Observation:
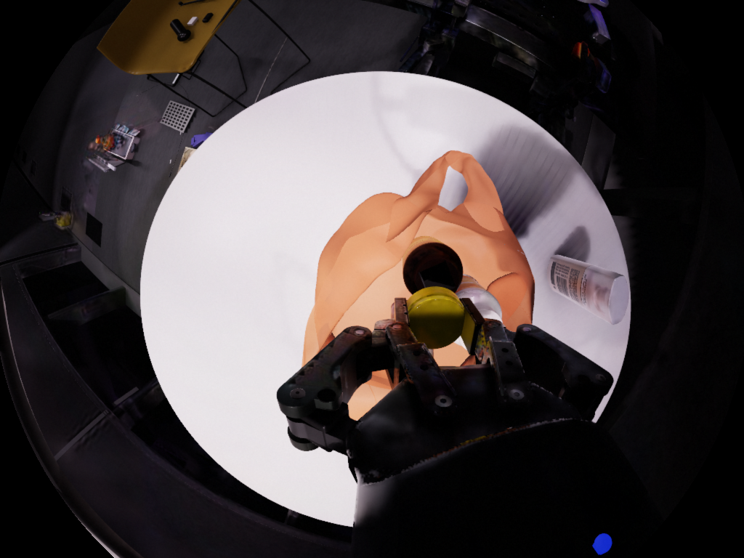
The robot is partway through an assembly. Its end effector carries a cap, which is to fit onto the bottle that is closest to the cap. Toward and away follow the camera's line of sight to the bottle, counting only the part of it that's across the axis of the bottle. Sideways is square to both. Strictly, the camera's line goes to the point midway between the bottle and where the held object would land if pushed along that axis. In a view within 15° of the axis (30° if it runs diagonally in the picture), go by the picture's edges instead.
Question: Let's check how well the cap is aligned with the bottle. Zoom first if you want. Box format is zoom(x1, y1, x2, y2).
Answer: zoom(350, 210, 490, 350)
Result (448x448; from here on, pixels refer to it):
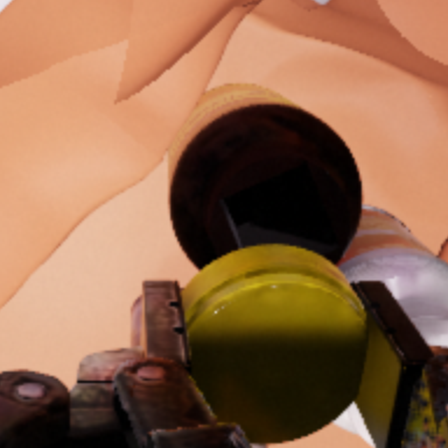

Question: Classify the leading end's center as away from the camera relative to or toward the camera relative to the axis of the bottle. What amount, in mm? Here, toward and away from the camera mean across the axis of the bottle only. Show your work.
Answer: Leading end at [264, 330], bottle at [281, 226]
Gap along the axis ≈ 18.5 mm
Pushed straight on, it lands at [255, 302]
Its miss has a component of 59.4 px away from the camera
Scale that way ≈ 4.24 px/mm
Offset = 59.4 / 4.24 = 14.0 mm
Answer: 14.0 mm away

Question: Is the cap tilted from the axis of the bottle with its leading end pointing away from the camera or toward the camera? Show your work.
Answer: If it were straight, the cap would be seen about 22° from end-on
It's seen about 34° from end-on
Its rear end leans 34 - 22 = 12° away from the camera, so its leading end points toward the camera
Answer: toward

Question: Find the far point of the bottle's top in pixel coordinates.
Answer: [306, 289]

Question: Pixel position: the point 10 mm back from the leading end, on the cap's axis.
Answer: [272, 358]

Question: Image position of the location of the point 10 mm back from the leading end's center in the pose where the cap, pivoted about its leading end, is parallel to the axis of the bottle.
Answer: [270, 349]
